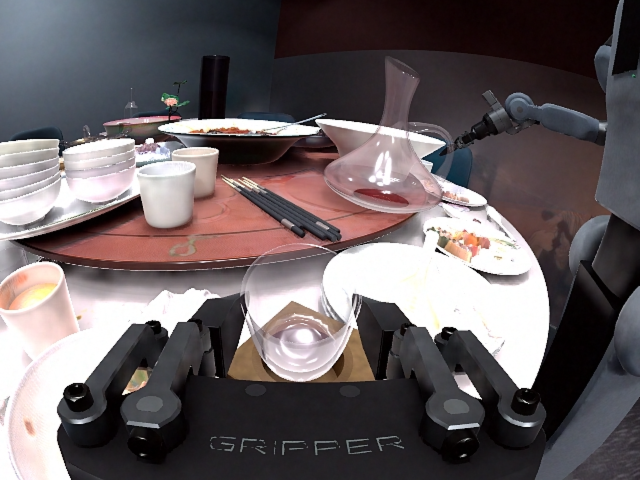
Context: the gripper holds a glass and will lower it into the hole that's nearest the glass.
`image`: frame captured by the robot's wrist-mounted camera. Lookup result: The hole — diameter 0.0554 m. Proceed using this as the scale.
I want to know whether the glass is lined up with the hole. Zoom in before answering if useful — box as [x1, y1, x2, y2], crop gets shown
[120, 210, 390, 480]
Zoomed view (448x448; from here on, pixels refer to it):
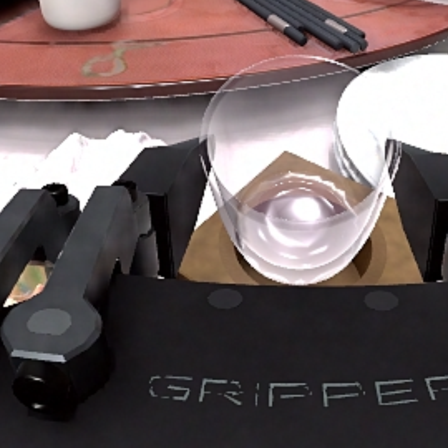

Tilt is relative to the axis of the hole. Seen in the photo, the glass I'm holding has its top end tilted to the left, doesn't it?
Yes

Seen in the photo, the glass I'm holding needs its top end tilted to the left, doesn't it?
No

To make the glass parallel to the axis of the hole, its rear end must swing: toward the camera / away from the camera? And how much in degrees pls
22° away

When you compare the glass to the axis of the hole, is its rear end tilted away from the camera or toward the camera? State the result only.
toward

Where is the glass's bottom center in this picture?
[298, 224]

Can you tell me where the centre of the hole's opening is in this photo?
[303, 242]

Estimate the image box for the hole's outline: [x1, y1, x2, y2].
[233, 195, 372, 298]

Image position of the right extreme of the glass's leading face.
[361, 230]

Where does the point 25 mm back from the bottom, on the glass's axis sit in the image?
[298, 198]

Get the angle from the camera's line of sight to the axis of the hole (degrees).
41

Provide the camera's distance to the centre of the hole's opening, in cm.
20.1 cm

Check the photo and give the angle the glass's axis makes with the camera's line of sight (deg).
21

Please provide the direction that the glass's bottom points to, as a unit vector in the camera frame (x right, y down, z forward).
[-0.07, 0.66, 0.75]

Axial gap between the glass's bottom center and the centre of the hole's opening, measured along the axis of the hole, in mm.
10.3 mm

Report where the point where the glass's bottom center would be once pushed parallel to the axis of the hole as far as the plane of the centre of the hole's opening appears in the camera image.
[296, 242]

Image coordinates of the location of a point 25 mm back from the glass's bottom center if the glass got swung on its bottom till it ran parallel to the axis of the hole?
[303, 177]

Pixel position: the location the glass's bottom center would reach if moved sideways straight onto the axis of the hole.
[305, 225]

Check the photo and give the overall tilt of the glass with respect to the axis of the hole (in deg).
22
